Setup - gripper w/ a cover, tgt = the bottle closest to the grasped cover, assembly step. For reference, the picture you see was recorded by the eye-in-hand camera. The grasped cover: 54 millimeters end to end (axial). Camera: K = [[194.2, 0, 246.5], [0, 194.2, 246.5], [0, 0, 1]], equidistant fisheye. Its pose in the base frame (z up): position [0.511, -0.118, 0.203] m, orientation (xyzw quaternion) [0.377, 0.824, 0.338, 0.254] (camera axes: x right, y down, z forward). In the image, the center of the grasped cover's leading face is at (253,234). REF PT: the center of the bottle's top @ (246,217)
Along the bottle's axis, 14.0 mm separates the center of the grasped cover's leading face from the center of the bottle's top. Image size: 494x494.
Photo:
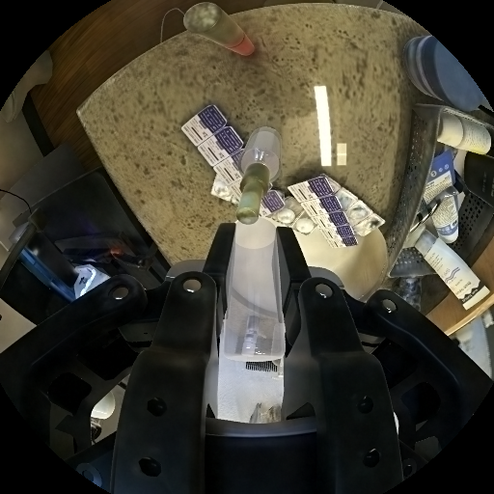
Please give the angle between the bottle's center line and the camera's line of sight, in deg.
41 degrees
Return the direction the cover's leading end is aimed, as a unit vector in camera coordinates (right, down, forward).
[0.02, -0.76, 0.65]
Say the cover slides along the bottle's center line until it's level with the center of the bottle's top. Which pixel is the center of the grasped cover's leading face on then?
(257,215)
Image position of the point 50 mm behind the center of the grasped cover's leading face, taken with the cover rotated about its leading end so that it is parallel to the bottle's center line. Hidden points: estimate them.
(231,343)
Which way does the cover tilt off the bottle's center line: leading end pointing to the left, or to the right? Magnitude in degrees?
left, 8 degrees
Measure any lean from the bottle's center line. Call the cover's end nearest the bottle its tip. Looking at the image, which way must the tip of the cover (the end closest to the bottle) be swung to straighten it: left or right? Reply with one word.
right
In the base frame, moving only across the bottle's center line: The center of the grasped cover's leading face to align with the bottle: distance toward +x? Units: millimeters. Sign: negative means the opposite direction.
5.2
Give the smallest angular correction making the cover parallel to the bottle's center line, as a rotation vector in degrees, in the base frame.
[7, 5, 0]
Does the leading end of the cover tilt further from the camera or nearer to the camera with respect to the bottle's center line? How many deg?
further, 1 degree
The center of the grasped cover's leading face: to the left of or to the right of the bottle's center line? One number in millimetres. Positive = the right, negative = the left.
5.2
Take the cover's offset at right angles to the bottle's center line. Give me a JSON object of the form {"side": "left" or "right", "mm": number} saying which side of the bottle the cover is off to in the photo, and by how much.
{"side": "right", "mm": 5.2}
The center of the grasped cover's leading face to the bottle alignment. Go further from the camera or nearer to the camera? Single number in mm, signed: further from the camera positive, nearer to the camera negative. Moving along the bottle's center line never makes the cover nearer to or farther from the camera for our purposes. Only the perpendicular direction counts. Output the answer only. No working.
3.2
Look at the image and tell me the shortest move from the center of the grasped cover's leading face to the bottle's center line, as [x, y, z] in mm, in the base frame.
[5.2, -3.1, 0.0]
